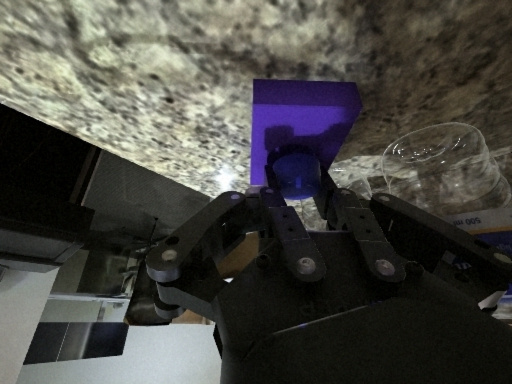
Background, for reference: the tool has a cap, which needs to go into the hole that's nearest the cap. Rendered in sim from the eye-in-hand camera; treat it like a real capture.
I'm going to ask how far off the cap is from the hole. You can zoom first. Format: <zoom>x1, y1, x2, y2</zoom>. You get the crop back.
<zoom>230, 130, 350, 250</zoom>
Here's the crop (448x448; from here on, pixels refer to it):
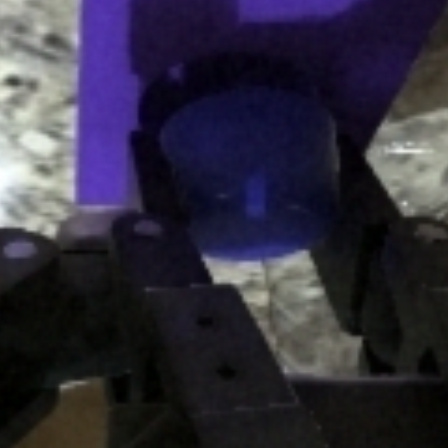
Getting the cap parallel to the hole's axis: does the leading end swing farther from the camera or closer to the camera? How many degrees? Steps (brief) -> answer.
Leading end at (245, 134)
20 mm back along its center line: (253, 234)
If it were straight, that would be at (255, 231)
The difference has a component of 3.1 px farther from the camera
At about 2.7 px/mm, that's 3.1 / 2.7 = 1.1 mm
Its tail end leans asin(1.1 / 20) = 3° that way, so its leading end points closer to the camera
Answer: farther, 3°
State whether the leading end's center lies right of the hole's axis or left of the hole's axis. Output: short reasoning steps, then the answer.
Leading end at (245, 134), hole at (226, 110)
Gap along the axis ≈ 4.6 mm
Pushed straight in, it lands at (243, 113)
Its miss has a component of 16.7 px right
Scale that way ≈ 5.51 px/mm
Offset = 16.7 / 5.51 = 3.0 mm
Answer: right
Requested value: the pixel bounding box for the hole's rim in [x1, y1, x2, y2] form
[137, 52, 317, 158]
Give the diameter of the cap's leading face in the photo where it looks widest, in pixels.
174 px
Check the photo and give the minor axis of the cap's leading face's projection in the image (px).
88 px
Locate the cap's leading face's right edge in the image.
(333, 126)
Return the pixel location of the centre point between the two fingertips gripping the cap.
(235, 178)
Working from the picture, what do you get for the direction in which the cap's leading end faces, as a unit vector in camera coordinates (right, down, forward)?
[0.00, -0.91, 0.42]
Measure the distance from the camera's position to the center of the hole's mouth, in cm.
16.8 cm
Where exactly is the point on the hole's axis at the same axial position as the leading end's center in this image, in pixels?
(228, 131)
